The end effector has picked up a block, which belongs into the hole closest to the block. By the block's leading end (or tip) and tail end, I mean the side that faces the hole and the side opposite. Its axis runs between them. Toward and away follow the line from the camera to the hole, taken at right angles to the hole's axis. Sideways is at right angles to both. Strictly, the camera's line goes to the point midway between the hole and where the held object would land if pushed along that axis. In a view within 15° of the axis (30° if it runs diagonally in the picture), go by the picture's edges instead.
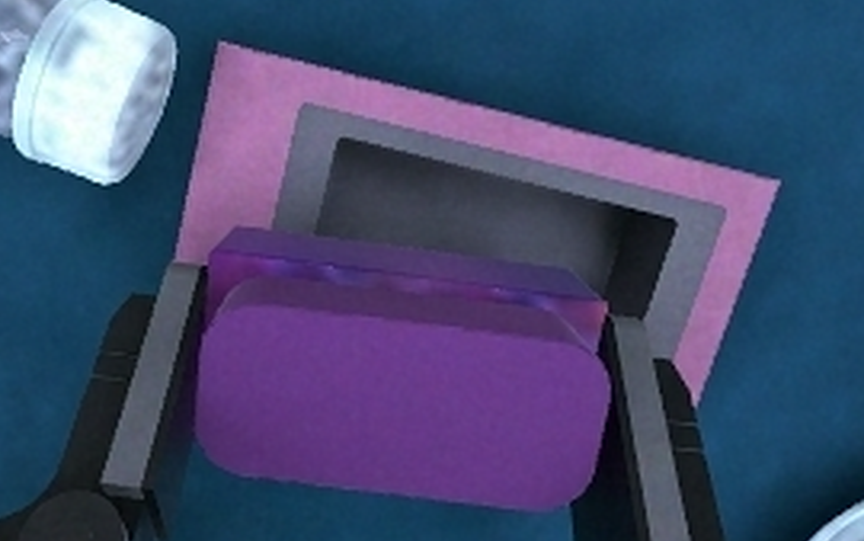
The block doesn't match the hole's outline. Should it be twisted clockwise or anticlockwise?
clockwise
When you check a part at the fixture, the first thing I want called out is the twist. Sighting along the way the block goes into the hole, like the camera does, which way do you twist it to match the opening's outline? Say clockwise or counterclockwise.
clockwise
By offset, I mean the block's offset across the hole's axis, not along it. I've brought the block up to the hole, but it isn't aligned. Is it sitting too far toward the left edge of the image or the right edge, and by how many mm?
The left edge, 20.7 mm
